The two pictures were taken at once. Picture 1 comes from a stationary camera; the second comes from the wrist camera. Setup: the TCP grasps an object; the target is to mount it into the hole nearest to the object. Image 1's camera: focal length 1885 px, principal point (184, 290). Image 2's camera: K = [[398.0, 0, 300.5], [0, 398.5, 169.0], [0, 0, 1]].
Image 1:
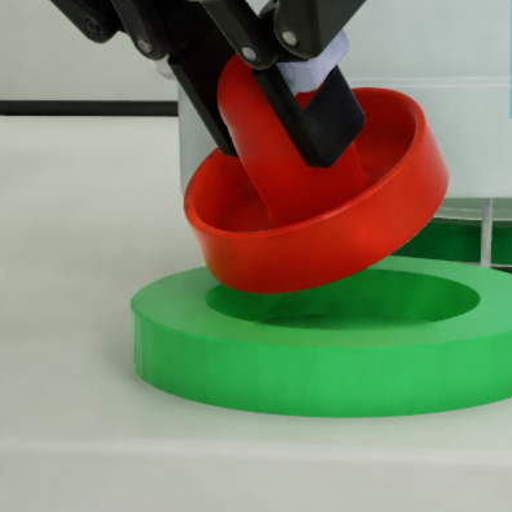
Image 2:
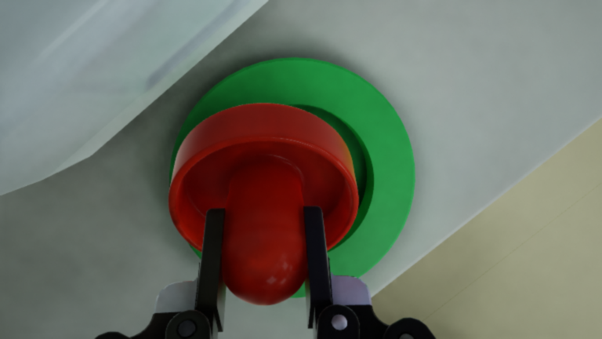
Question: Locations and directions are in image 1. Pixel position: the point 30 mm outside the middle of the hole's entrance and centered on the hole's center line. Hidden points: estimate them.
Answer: (341, 191)
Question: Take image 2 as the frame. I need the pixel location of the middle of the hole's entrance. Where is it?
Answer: (295, 185)
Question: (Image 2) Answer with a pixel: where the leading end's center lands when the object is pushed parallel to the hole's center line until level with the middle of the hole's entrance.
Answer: (265, 168)
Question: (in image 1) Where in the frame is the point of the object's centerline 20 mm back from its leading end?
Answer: (302, 160)
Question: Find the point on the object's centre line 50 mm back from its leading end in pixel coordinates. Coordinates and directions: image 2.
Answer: (264, 277)
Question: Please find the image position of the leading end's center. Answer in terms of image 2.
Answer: (265, 177)
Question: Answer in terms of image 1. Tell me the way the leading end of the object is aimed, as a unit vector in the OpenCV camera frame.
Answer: [0.38, 0.78, 0.49]
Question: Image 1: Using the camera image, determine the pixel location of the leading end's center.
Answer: (326, 216)
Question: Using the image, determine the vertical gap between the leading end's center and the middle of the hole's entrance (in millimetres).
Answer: 20 mm
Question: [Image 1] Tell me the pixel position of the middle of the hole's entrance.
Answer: (341, 296)
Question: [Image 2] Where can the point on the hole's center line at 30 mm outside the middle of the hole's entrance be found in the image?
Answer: (301, 202)
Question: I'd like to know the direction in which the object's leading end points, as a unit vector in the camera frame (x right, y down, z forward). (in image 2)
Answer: [-0.06, -0.65, 0.76]
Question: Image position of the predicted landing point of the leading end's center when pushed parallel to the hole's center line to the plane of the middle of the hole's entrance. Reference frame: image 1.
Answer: (326, 284)
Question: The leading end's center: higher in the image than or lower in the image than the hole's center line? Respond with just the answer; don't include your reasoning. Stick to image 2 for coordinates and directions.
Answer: Higher
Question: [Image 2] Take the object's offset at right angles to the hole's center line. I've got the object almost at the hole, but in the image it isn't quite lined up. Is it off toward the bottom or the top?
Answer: top
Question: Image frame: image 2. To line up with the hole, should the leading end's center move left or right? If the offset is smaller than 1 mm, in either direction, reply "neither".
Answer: Right
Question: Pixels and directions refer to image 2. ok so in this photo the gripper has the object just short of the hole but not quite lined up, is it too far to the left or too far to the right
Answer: too far to the left
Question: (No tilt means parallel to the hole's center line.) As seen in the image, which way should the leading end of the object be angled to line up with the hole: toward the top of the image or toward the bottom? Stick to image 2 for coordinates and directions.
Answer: bottom
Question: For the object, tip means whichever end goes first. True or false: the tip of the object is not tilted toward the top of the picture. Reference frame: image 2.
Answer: False
